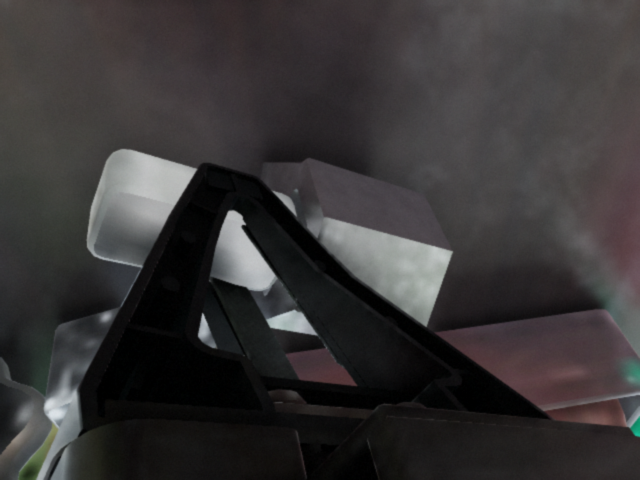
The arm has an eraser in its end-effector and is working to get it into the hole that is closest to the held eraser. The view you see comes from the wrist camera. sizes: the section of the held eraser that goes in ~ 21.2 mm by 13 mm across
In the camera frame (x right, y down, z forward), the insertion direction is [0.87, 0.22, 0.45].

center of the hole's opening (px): (280, 242)
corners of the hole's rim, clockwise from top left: (296, 185), (308, 229), (264, 299), (256, 253)
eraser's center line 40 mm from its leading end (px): (108, 204)
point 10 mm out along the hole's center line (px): (241, 233)
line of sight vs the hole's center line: 67°
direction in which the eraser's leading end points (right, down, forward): [0.87, 0.22, 0.45]
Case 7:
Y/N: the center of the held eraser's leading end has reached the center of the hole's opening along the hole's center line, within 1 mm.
yes
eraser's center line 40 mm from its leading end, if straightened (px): (108, 205)
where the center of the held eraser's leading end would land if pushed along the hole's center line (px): (286, 247)
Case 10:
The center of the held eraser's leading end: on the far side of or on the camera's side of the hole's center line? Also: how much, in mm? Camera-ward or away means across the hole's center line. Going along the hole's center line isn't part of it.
camera's side, 4 mm
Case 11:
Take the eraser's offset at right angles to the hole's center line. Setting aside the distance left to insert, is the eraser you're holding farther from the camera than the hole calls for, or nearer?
Nearer
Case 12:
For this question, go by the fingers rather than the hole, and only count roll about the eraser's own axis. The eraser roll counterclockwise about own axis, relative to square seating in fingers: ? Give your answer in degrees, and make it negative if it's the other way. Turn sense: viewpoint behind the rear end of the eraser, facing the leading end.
-1
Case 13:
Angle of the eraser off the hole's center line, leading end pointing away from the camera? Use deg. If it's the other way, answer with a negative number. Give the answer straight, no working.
0
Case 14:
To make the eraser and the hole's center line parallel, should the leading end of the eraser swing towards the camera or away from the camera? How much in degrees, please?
0°
